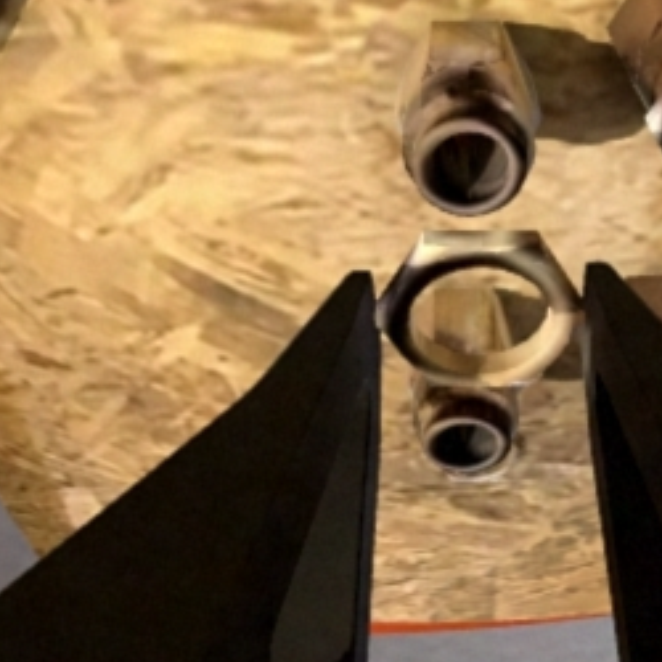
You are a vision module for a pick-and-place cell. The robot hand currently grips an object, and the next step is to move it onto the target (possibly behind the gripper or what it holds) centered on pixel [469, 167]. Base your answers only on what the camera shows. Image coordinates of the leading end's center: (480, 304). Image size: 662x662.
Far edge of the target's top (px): (472, 217)
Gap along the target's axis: 41.7 mm
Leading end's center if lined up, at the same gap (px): (476, 315)
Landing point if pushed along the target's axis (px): (472, 158)

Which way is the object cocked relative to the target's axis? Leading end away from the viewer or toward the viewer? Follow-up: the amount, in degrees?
2° toward

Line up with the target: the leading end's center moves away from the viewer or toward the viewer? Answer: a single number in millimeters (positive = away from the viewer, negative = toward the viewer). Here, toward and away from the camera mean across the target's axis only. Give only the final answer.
1.9

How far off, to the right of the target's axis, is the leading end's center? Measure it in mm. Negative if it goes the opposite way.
0.6
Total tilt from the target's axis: 2°
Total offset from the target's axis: 2.0 mm
